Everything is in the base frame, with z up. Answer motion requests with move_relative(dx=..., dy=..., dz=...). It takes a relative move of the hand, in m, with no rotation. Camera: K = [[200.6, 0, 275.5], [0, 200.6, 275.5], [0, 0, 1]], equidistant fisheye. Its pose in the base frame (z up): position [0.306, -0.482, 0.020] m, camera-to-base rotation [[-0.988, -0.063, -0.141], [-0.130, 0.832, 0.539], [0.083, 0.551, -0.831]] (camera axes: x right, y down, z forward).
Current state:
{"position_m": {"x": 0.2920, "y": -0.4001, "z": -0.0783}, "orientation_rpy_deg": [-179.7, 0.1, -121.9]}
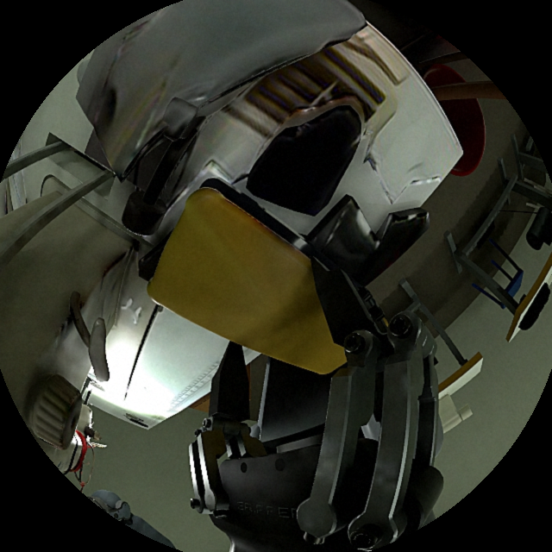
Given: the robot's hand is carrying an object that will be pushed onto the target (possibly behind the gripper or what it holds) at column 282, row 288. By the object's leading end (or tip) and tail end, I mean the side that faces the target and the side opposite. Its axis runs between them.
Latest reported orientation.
[-179.7, 0.1, -121.9]
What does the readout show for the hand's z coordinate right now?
-0.0783 m
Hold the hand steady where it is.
move_relative(dx=0.0000, dy=0.0000, dz=0.0000)
